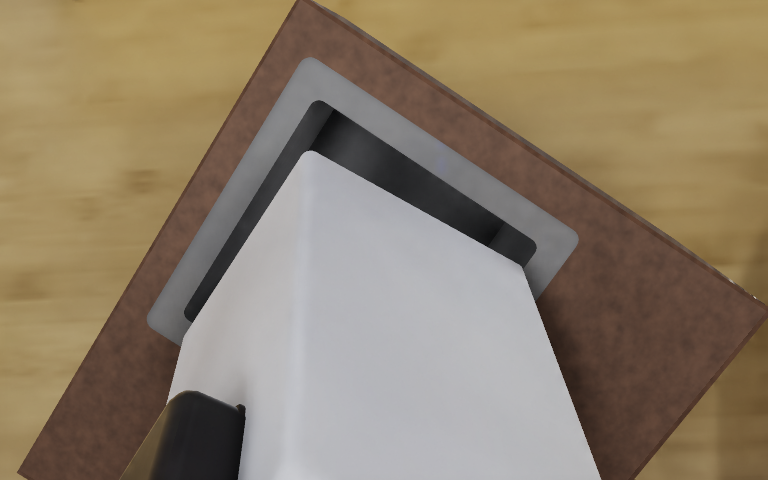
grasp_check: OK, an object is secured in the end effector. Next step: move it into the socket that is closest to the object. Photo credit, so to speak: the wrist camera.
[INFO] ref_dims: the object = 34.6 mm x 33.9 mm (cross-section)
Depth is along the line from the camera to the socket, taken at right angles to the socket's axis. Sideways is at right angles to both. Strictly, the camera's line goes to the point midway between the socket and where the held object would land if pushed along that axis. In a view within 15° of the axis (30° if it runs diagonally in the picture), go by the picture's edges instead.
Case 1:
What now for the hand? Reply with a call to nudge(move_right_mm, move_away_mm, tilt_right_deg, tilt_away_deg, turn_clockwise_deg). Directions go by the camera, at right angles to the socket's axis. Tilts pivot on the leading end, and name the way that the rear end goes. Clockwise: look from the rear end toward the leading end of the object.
nudge(-0.5, -0.4, -14, -16, 0)

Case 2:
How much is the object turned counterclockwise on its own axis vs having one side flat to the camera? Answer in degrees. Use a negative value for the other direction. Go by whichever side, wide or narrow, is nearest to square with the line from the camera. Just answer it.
-34

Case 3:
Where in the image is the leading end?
(350, 302)

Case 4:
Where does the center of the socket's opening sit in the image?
(355, 281)

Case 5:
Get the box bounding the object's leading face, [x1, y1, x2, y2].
[181, 144, 525, 426]

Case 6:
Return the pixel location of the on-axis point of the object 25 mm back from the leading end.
(355, 437)

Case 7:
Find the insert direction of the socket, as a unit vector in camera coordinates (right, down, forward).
[0.07, -0.21, 0.97]

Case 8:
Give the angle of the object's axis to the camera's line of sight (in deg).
36°

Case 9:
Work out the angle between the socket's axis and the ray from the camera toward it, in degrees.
17°

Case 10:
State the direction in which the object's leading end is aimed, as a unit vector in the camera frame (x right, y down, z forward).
[-0.06, -0.53, 0.85]

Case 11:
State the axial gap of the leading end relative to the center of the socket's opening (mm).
8.8 mm

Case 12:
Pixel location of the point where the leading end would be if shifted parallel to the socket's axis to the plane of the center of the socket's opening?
(357, 284)
